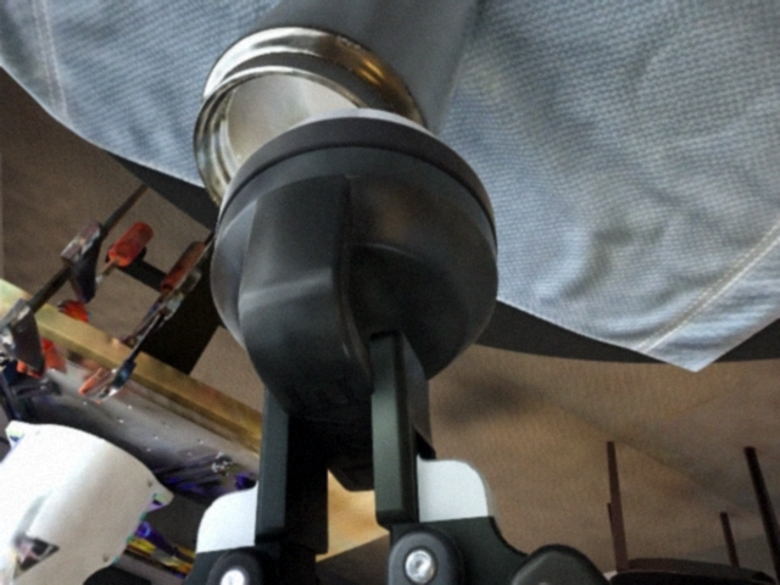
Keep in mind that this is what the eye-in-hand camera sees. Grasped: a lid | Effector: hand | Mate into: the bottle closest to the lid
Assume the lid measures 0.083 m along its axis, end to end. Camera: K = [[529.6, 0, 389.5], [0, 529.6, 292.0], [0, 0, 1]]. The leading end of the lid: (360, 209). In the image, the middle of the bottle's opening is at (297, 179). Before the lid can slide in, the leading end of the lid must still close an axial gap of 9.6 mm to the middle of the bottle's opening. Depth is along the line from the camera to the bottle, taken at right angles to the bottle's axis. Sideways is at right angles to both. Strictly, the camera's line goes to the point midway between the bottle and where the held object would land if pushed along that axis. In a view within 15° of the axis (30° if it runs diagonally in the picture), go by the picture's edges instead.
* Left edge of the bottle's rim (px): (199, 125)
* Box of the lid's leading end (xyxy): [253, 108, 467, 287]
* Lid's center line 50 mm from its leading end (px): (354, 323)
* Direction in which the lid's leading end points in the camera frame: [-0.01, -0.68, 0.73]
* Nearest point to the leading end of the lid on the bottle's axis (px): (287, 194)
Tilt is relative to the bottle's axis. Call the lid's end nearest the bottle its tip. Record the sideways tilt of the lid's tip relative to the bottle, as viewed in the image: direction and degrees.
Left, 10°
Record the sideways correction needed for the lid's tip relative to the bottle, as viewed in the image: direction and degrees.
Right, 10°
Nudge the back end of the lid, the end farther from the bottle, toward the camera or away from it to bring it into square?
Away from it
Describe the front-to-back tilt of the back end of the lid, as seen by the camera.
Leaning toward the camera
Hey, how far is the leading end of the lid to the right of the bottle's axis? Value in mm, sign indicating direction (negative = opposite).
22.7
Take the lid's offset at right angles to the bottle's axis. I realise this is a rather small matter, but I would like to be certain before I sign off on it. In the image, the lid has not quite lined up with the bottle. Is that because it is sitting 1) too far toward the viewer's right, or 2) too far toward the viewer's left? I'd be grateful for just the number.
1
